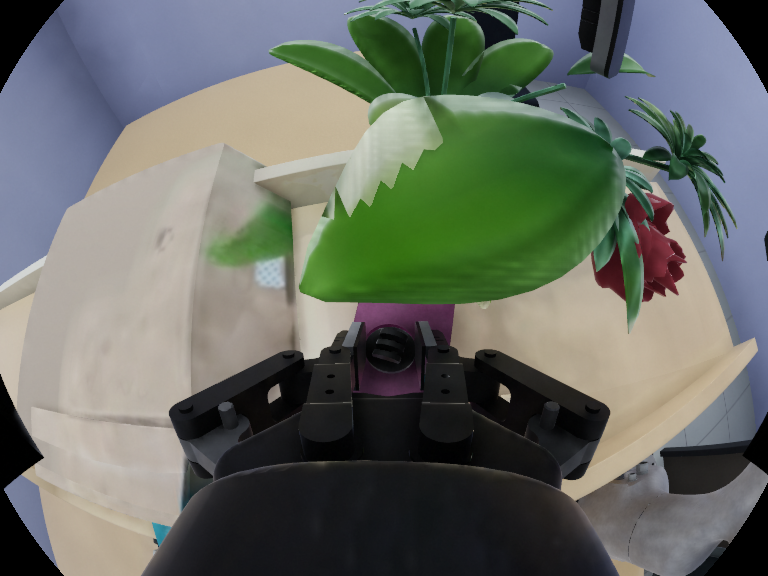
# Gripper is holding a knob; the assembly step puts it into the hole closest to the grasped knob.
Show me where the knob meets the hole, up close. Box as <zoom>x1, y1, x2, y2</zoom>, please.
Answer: <zoom>340, 300, 440, 400</zoom>
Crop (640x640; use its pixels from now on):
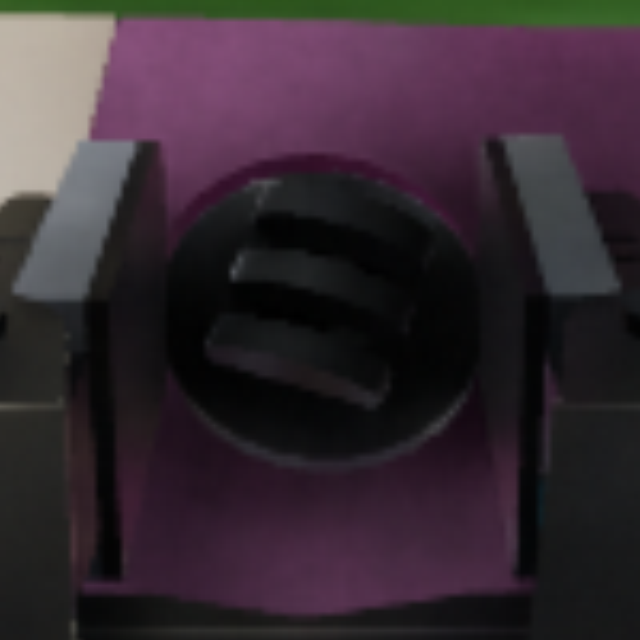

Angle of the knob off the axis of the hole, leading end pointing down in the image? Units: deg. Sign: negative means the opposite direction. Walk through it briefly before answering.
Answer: Leading end at (323, 332)
20 mm back along its center line: (320, 277)
If it were straight, that would be at (322, 280)
The difference has a component of 3.2 px up in the image
At about 12.05 px/mm, that's 3.2 / 12.05 = 0.3 mm
Its top leans asin(0.3 / 20) = 1° that way, so its leading end points down in the image
Final answer: 1

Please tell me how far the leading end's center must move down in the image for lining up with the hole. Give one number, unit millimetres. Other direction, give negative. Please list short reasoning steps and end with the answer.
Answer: Leading end at (323, 332), hole at (316, 295)
Gap along the axis ≈ 1.0 mm
Pushed straight in, it lands at (323, 335)
Its miss has a component of 39.3 px down in the image
Scale that way ≈ 10.66 px/mm
Offset = 39.3 / 10.66 = 3.7 mm
Final answer: -3.7

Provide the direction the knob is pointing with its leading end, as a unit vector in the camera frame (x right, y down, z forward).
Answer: [0.03, 0.43, 0.90]

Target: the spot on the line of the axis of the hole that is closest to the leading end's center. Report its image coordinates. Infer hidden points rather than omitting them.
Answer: (315, 293)
